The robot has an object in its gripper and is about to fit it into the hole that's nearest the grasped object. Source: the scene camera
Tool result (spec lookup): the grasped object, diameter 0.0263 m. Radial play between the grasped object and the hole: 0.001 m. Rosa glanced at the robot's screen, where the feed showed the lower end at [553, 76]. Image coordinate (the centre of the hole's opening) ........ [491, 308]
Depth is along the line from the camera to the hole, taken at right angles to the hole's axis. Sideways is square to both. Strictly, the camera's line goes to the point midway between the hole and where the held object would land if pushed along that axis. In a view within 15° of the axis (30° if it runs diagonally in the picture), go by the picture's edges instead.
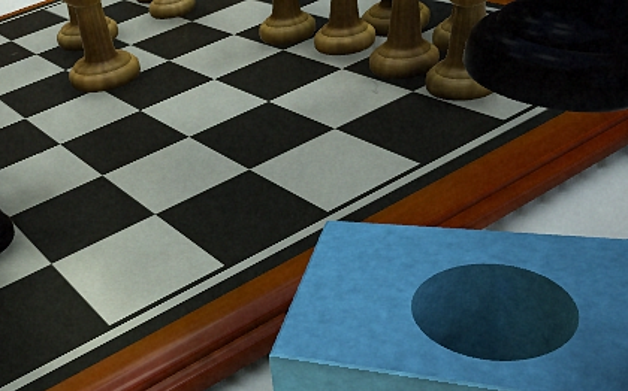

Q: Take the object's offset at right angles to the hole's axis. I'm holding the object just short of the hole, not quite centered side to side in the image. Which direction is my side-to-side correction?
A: Leftward.
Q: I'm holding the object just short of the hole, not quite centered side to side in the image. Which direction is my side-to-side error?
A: Rightward.
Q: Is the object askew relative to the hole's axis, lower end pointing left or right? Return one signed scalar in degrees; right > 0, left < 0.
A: -11
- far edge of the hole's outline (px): [498, 264]
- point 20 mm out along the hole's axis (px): [503, 218]
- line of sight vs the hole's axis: 51 deg
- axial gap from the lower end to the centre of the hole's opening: 44.5 mm
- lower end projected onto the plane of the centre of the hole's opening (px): [517, 307]
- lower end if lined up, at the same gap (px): [520, 80]
